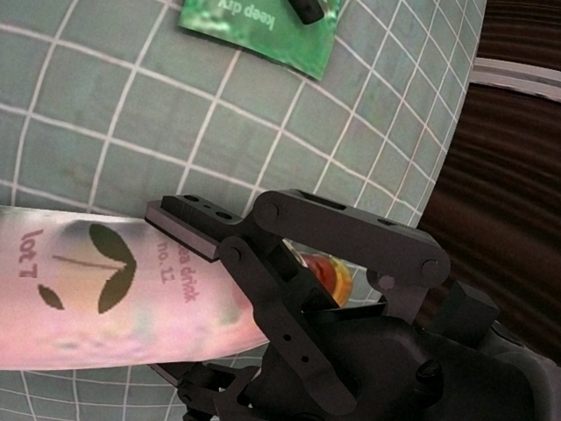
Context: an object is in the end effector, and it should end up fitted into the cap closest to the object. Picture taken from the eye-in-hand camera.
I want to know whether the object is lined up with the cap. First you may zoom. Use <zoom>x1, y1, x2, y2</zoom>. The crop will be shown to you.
<zoom>120, 151, 390, 421</zoom>
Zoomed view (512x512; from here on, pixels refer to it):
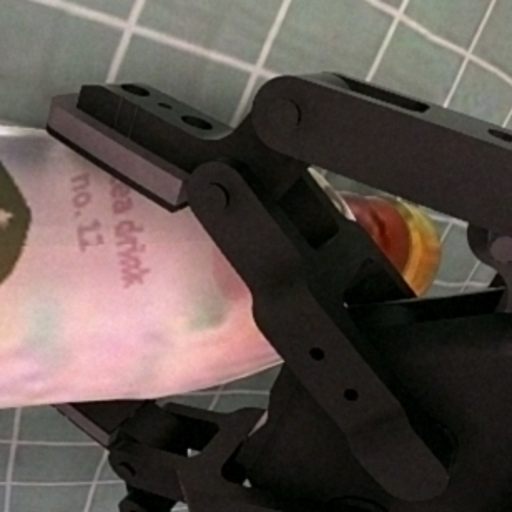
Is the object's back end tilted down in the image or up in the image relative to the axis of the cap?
down
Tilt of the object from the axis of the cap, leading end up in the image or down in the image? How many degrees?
up, 12.3°
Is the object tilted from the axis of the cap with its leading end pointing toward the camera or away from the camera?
away
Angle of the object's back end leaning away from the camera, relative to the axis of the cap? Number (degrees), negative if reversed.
-4.5
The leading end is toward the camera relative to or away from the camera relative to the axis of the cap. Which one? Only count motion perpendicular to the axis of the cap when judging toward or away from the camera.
toward
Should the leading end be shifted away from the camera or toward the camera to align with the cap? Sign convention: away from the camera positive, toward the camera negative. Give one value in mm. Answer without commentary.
2.9
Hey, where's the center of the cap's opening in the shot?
(374, 251)
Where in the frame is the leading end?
(371, 243)
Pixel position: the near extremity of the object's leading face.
(410, 250)
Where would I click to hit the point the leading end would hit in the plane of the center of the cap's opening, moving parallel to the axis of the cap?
(381, 245)
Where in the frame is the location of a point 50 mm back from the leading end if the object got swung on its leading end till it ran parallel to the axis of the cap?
(261, 218)
